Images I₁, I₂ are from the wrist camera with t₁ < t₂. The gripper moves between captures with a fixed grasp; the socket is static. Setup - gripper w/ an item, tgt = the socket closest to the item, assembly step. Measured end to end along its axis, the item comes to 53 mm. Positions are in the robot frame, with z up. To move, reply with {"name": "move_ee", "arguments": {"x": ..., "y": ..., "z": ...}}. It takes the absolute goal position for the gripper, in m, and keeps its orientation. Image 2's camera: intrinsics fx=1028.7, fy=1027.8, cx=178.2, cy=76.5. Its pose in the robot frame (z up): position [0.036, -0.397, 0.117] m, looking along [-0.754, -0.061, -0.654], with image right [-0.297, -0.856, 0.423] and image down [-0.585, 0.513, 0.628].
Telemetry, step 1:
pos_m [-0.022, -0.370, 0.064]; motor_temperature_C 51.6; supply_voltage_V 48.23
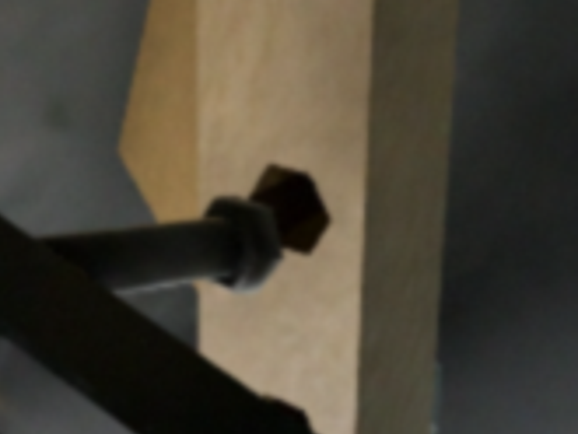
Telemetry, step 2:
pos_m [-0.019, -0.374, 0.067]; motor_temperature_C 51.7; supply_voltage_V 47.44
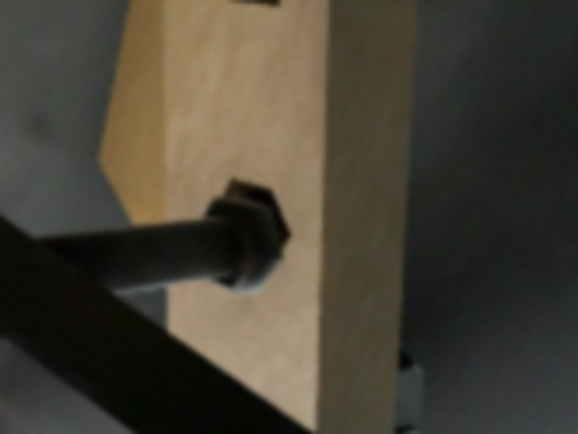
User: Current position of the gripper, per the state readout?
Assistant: [-0.019, -0.374, 0.067]
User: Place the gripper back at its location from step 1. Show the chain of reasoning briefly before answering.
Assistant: Now at [-0.019, -0.374, 0.067]
Move by [-0.003, 0.004, -0.003]
x: -0.019 - 0.003 = -0.022
y: -0.374 + 0.004 = -0.370
z: 0.067 - 0.003 = 0.064
So: {"name": "move_ee", "arguments": {"x": -0.022, "y": -0.370, "z": 0.064}}
